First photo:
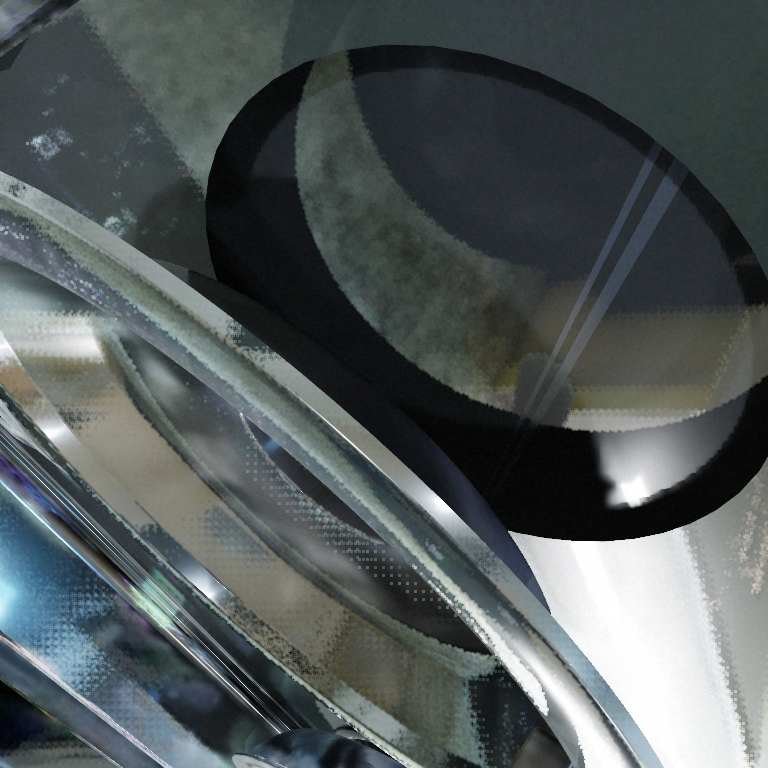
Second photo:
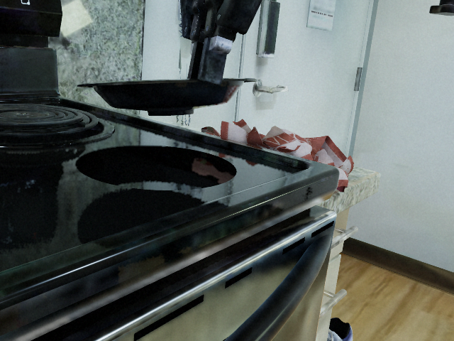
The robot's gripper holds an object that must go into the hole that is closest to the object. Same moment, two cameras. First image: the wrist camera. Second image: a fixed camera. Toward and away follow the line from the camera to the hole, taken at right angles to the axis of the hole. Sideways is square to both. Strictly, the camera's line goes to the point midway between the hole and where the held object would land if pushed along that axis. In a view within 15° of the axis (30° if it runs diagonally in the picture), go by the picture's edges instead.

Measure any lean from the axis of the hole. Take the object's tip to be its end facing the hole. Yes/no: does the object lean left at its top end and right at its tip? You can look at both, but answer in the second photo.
yes

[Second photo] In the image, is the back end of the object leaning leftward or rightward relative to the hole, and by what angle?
Leftward, 6.2°

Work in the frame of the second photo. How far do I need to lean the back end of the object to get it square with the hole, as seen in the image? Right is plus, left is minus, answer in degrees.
6.2°

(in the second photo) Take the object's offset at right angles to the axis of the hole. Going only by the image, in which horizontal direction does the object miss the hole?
Rightward

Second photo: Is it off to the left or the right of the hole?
right

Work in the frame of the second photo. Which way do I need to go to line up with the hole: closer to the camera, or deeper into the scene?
Closer to the camera.

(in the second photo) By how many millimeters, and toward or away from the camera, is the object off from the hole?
9 mm away from the camera.

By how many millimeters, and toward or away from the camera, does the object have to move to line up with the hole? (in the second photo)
9 mm toward the camera.

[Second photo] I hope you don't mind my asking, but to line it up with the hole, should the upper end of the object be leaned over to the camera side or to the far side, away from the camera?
Camera side
